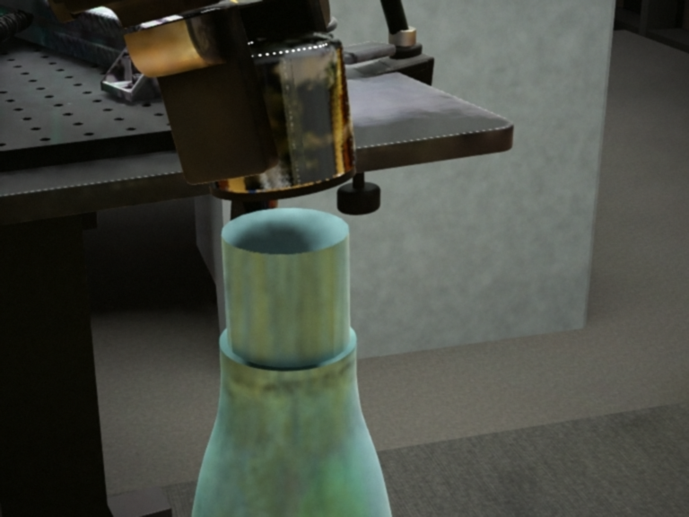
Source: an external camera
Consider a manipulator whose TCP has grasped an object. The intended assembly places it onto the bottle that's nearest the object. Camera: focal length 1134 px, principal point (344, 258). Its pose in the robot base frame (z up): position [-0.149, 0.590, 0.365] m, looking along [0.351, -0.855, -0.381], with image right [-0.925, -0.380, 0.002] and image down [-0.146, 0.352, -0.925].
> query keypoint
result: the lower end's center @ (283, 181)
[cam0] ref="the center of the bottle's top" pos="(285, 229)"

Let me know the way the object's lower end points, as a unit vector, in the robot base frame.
[-0.15, 0.01, -0.99]

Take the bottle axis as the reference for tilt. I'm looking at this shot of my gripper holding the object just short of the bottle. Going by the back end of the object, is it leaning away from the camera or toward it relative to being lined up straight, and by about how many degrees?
Away from the camera, 4°

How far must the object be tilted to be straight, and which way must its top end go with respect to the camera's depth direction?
4 degrees, top end toward the camera

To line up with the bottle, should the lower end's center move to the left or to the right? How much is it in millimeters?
right, 0.3 mm

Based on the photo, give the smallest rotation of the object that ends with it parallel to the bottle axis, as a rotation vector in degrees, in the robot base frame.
[0, -9, 0]

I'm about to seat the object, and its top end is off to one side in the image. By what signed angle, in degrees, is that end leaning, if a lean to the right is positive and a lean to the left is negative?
-8°

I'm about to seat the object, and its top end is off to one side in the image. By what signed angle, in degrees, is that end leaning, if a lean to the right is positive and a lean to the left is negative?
-8°

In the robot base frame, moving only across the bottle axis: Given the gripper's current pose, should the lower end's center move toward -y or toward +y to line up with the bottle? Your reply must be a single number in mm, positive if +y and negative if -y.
-0.1
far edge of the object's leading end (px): (283, 164)
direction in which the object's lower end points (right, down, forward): [0.14, 0.94, 0.32]
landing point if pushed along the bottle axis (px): (284, 229)
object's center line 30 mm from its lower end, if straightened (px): (280, 60)
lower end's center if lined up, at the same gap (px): (284, 181)
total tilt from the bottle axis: 9°
